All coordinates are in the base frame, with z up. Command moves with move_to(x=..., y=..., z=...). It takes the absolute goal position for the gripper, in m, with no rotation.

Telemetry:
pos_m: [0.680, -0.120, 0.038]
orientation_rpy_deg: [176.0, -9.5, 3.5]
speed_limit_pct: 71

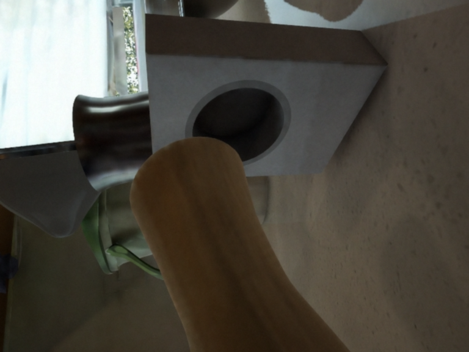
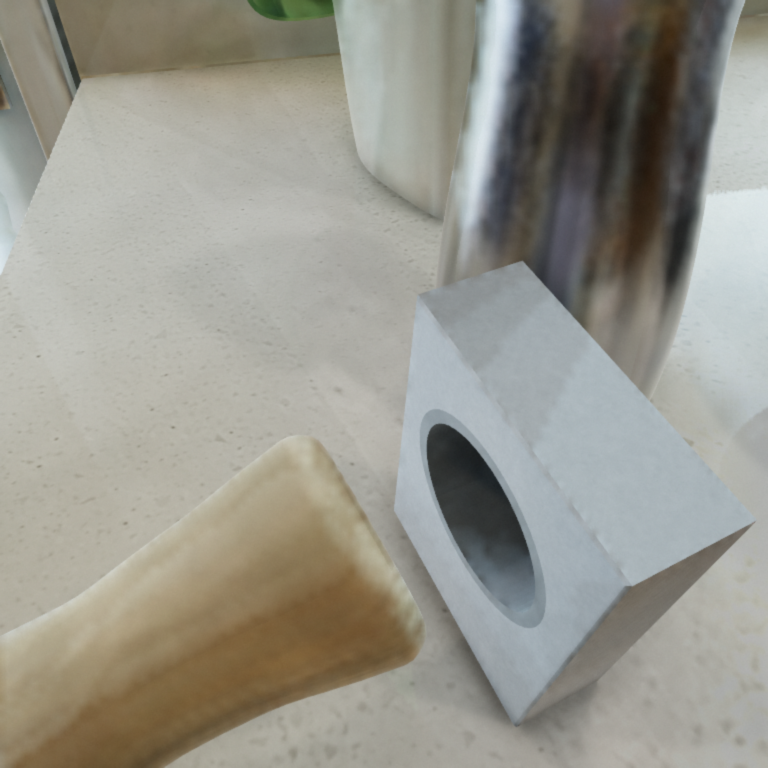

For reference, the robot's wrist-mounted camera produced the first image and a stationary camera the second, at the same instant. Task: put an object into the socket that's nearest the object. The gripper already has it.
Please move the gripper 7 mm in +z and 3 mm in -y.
move_to(x=0.680, y=-0.123, z=0.045)
